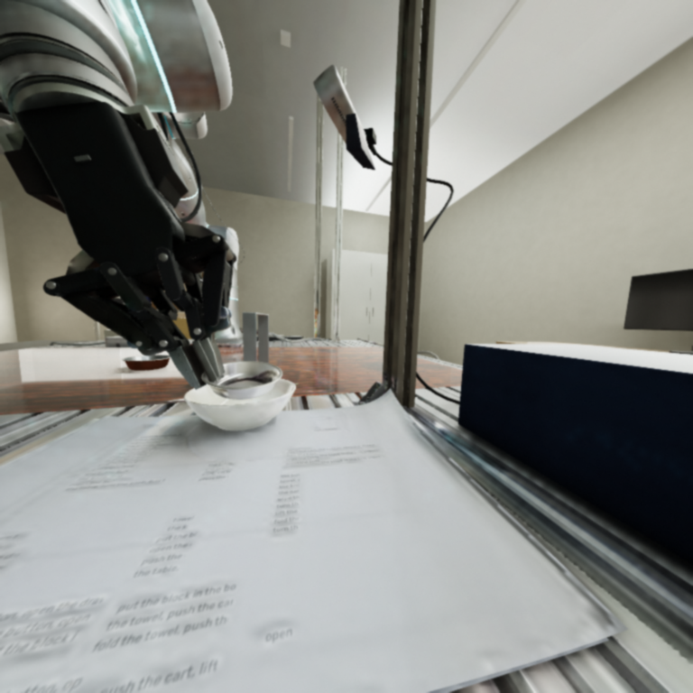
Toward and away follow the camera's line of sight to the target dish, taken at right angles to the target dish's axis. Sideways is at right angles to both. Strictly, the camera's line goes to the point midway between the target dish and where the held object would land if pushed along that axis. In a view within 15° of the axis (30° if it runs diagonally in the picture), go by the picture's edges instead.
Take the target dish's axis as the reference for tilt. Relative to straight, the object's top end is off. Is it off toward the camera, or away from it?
toward
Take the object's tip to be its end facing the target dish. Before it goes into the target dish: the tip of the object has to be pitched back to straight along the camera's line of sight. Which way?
Toward the lens
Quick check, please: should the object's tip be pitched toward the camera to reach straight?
Yes
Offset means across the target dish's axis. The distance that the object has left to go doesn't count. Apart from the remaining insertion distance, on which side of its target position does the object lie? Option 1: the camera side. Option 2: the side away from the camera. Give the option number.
1
